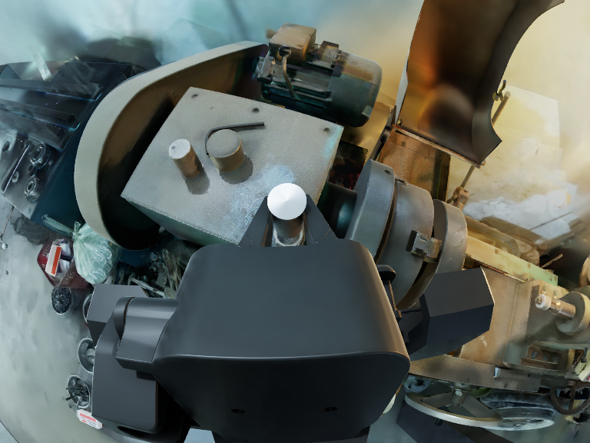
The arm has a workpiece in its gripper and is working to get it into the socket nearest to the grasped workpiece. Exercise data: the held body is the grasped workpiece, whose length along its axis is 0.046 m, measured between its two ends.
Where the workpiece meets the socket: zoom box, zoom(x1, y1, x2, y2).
zoom(230, 190, 330, 290)
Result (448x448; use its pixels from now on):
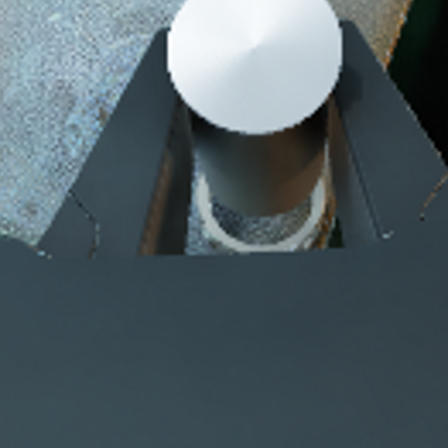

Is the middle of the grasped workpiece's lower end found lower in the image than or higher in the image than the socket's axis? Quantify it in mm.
5.0 mm lower

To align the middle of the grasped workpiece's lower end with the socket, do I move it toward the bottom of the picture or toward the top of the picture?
Up

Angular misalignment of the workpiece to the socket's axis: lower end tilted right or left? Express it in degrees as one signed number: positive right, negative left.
1

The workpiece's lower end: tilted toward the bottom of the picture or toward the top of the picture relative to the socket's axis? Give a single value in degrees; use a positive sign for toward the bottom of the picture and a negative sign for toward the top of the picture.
0
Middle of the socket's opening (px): [260, 193]
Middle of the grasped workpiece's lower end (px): [262, 156]
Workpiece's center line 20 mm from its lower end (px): [259, 115]
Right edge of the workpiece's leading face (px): [325, 156]
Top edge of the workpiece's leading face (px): [262, 97]
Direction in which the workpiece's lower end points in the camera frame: [0.00, 0.30, 0.95]
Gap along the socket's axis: 39.6 mm
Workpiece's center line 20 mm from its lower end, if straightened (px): [262, 114]
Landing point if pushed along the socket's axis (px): [261, 219]
